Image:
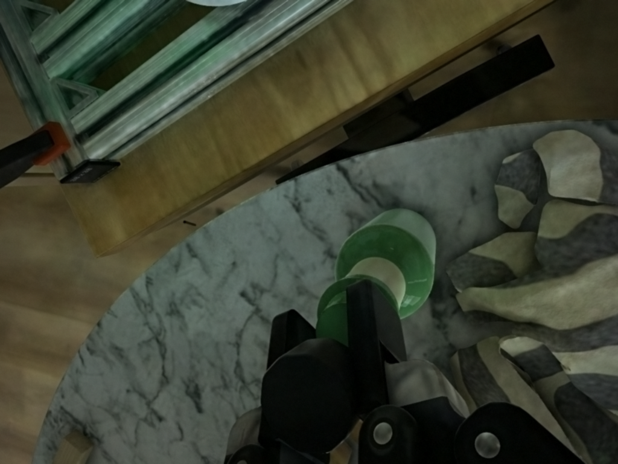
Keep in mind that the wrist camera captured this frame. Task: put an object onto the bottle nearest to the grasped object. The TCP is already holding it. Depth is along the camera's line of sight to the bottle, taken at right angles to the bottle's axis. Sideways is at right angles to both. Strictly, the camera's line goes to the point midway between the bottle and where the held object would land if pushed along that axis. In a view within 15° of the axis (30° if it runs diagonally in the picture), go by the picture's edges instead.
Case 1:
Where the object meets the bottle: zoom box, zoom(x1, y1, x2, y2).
zoom(230, 250, 420, 440)
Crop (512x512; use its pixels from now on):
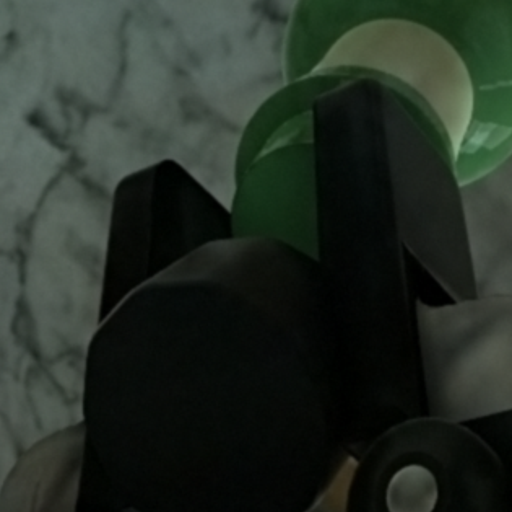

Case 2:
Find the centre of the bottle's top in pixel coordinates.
(315, 230)

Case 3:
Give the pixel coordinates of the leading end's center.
(263, 353)

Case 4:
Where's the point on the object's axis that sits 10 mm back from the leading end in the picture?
(220, 397)

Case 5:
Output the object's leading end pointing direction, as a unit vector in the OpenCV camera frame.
[0.41, -0.04, 0.91]

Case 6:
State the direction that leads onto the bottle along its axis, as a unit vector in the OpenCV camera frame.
[0.30, -0.14, 0.94]

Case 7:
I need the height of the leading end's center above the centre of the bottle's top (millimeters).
22.2

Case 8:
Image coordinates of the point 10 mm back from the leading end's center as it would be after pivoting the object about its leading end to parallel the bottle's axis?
(233, 409)

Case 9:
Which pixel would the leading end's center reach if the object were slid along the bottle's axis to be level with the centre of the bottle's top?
(314, 259)

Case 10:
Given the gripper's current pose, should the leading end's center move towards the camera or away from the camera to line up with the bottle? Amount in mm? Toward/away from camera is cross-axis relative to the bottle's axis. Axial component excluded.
3.1 mm towards

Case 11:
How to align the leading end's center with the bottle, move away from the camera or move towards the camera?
towards

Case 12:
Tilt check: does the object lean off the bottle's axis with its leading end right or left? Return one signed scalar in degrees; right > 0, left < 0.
8

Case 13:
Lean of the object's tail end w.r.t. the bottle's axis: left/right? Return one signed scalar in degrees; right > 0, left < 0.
-8

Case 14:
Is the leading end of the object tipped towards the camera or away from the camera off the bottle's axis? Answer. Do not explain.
away

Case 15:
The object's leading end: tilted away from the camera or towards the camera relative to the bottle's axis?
away
